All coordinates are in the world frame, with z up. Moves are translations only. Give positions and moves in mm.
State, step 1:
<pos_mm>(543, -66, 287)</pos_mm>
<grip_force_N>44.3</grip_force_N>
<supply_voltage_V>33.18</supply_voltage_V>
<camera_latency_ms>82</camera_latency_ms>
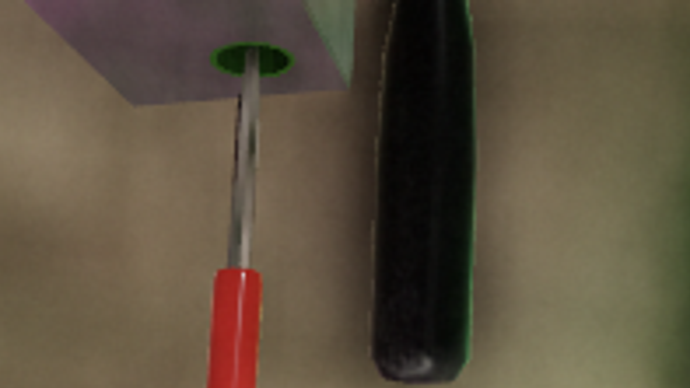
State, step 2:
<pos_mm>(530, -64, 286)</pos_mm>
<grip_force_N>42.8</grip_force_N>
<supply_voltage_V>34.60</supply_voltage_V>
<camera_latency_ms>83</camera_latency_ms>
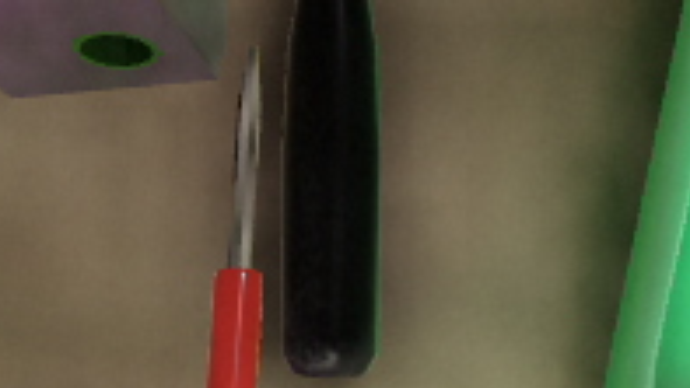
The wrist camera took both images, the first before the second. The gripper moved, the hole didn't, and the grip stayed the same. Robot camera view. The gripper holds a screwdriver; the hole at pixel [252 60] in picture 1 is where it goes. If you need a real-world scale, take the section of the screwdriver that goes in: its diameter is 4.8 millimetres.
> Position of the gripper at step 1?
(543, -66, 287)
